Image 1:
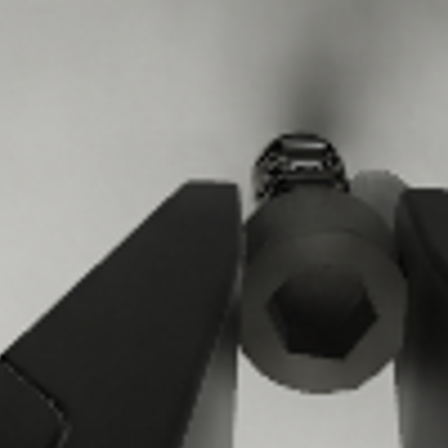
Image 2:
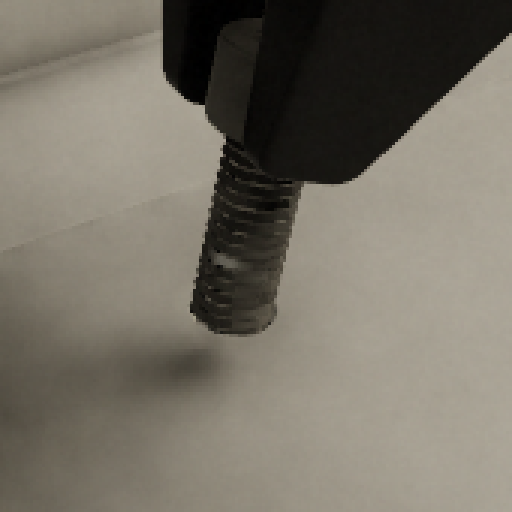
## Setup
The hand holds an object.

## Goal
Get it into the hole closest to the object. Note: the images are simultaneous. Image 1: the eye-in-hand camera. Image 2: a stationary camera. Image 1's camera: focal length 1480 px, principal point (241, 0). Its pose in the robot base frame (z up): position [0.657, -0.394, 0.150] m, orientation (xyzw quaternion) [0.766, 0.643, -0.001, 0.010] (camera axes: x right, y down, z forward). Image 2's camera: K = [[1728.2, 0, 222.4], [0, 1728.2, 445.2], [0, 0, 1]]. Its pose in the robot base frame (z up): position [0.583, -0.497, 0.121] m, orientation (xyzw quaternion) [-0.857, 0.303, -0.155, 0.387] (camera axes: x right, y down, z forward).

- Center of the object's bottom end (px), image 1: (297, 175)
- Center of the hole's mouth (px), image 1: (376, 220)
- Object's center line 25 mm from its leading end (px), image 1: (318, 292)
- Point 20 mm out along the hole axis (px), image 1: (396, 262)
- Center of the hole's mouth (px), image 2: (233, 308)
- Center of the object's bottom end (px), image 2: (229, 316)
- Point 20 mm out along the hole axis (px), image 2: (240, 141)
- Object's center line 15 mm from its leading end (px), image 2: (259, 178)
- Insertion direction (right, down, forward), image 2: [-0.03, 0.76, 0.65]
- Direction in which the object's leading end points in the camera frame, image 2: [-0.19, 0.82, 0.53]
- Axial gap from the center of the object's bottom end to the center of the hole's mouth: 0.0055 m
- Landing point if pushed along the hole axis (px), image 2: (227, 360)
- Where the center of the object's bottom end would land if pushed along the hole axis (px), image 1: (296, 167)
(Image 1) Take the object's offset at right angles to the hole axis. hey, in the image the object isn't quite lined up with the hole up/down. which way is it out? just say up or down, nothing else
up
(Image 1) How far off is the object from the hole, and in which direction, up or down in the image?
4.9 mm up
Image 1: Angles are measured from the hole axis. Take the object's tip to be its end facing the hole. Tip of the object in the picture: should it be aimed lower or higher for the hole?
lower
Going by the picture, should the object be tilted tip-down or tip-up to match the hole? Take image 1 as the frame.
tip-down
